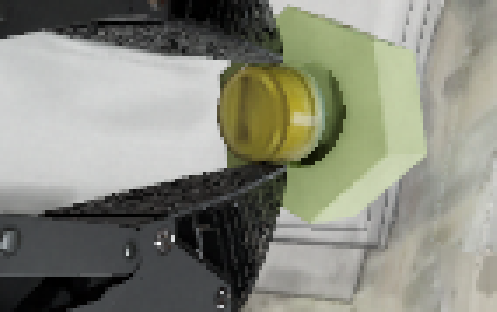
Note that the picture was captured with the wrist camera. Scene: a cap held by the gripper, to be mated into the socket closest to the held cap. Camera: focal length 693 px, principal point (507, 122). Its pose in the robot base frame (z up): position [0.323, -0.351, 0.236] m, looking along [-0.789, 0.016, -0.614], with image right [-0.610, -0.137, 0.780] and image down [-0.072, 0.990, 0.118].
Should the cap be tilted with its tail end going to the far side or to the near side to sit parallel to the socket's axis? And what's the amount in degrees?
4.5° to the near side

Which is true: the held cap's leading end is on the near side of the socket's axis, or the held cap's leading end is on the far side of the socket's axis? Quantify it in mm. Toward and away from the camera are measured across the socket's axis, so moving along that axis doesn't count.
1.6 mm to the far side

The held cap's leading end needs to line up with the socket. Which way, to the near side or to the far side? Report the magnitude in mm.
1.6 mm to the near side

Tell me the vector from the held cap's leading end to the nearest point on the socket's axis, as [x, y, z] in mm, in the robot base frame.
[-0.5, -0.5, 1.5]

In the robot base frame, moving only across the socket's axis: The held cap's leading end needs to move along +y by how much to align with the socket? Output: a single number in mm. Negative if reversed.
-0.5

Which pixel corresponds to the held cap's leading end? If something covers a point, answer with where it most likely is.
(287, 113)

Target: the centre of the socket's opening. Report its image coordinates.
(298, 112)

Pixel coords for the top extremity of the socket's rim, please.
(302, 58)

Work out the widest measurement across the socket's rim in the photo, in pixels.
110

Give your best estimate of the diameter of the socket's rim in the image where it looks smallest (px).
91

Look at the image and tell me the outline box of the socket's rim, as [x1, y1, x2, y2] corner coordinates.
[253, 58, 345, 168]

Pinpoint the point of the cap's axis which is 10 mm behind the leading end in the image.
(261, 114)

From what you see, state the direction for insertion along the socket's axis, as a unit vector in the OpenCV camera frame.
[0.35, 0.03, 0.94]

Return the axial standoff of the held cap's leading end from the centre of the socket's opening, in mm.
2.9

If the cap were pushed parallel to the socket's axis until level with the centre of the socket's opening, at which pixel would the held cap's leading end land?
(293, 113)

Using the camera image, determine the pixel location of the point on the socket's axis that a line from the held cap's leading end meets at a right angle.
(292, 112)
